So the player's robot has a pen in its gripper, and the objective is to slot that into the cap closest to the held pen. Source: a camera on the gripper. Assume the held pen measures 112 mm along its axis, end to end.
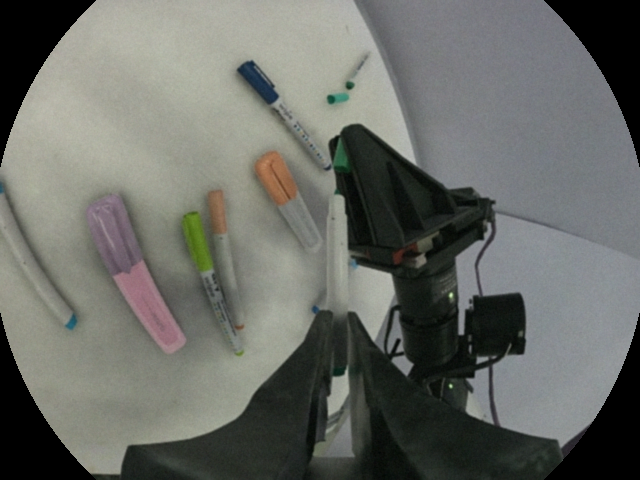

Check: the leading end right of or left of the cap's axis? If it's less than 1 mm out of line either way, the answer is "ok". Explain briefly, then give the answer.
Leading end at (336, 189), cap at (341, 169)
Gap along the axis ≈ 13.6 mm
Pushed straight in, it lands at (341, 169)
Its miss has a component of 0.5 px right
Scale that way ≈ 1.54 px/mm
Offset = 0.5 / 1.54 = 0.3 mm
Final answer: ok

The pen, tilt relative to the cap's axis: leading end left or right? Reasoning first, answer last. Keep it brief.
Leading end at (336, 189)
50 mm back along its center line: (337, 267)
If it were straight, that would be at (318, 265)
The difference has a component of 18.5 px right
At about 1.68 px/mm, that's 18.5 / 1.68 = 11.0 mm
Its rear end leans asin(11.0 / 50) = 13° that way, so its leading end points left
Final answer: Left

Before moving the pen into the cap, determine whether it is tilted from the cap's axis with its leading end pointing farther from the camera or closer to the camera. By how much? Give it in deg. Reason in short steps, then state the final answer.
If it were straight, the pen would be seen about 74° from end-on
It's seen about 61° from end-on
Its rear end leans 74 - 61 = 13° closer to the camera, so its leading end points farther from the camera
Final answer: Farther, 13 deg
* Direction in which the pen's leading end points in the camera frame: [0.01, -0.96, 0.28]
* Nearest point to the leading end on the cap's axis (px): (336, 188)
